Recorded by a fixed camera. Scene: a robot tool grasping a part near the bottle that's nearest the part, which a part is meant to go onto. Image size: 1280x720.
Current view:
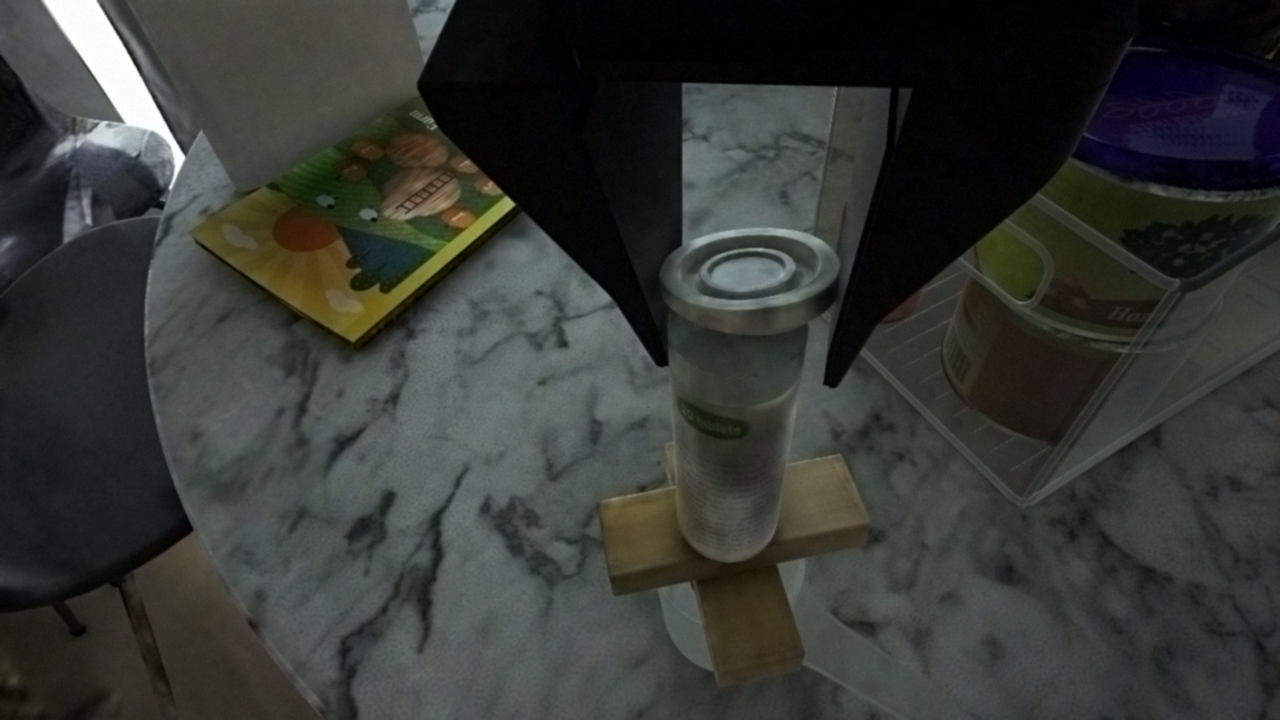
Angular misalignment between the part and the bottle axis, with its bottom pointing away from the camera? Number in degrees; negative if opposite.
-13

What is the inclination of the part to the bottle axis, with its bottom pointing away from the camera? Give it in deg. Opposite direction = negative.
-13

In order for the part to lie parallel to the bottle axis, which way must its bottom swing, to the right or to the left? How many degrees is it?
left, 1 degree

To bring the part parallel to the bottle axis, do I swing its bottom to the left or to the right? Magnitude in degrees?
left, 1 degree

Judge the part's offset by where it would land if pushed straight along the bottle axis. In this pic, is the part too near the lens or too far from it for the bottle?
Too far

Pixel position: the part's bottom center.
(748, 294)

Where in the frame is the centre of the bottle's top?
(737, 323)

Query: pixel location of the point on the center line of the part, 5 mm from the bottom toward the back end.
(749, 272)

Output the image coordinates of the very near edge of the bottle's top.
(733, 378)

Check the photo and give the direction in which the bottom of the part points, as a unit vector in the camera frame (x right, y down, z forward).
[0.06, 0.80, 0.60]

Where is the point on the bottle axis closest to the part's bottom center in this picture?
(738, 305)

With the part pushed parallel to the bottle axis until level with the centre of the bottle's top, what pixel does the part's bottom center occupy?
(747, 312)
